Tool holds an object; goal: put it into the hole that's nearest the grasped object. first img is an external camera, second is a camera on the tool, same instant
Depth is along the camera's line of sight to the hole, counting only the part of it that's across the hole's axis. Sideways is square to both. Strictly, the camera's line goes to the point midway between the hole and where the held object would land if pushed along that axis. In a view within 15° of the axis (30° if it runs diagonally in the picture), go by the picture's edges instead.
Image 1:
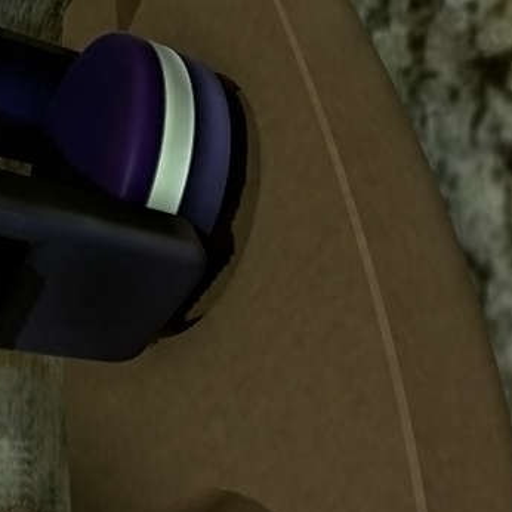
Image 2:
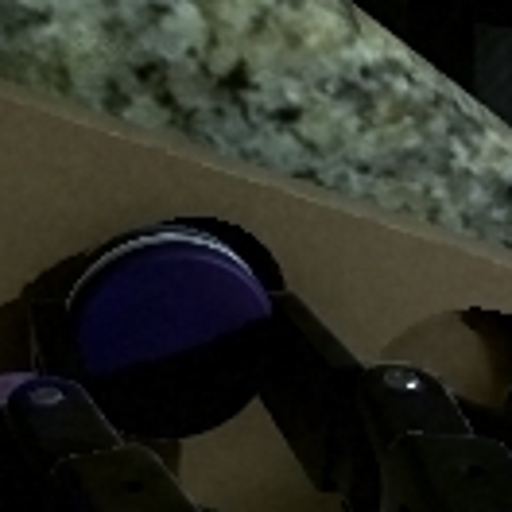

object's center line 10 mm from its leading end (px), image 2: (167, 340)
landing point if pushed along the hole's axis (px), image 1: (155, 180)
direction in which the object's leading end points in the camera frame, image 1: [0.85, 0.18, 0.50]
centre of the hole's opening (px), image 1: (167, 201)
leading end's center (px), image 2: (157, 319)
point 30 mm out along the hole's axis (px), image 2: (227, 384)
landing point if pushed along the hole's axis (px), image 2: (156, 318)
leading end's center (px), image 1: (152, 179)
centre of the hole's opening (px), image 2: (186, 314)
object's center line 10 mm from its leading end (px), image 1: (94, 164)
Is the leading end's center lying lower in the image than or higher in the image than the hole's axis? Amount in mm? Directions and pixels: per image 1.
higher, 2.5 mm
